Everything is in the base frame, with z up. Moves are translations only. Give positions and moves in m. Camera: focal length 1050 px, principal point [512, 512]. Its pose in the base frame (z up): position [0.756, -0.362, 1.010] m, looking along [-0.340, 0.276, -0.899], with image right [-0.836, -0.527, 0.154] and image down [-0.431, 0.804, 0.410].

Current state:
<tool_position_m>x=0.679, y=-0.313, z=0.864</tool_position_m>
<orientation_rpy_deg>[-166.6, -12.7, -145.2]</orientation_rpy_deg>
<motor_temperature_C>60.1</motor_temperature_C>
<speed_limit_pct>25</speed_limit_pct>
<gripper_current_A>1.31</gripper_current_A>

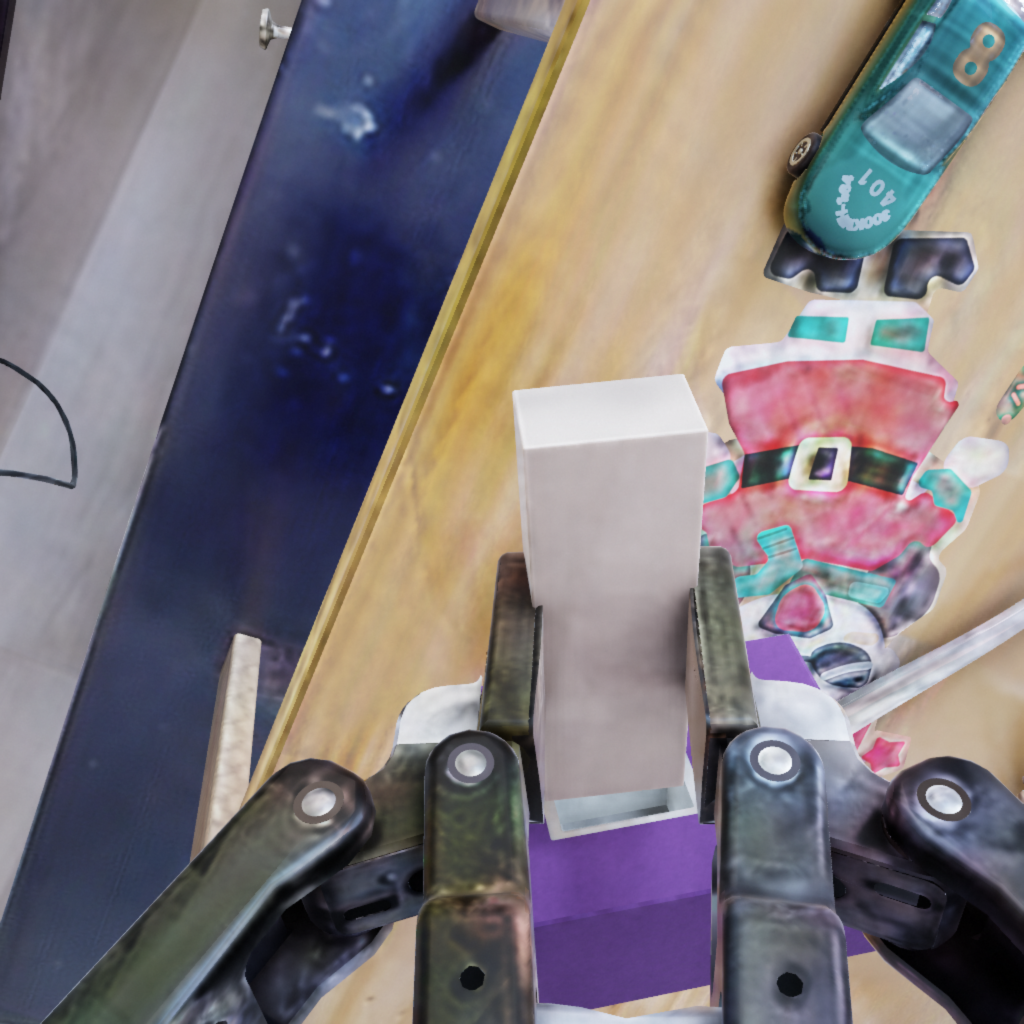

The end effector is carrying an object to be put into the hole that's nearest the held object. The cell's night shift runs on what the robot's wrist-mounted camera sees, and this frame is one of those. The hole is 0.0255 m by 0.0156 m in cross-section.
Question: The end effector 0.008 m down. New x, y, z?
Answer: x=0.679, y=-0.313, z=0.856

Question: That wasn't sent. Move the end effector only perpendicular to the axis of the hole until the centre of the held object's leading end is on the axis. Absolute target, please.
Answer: x=0.677, y=-0.316, z=0.859
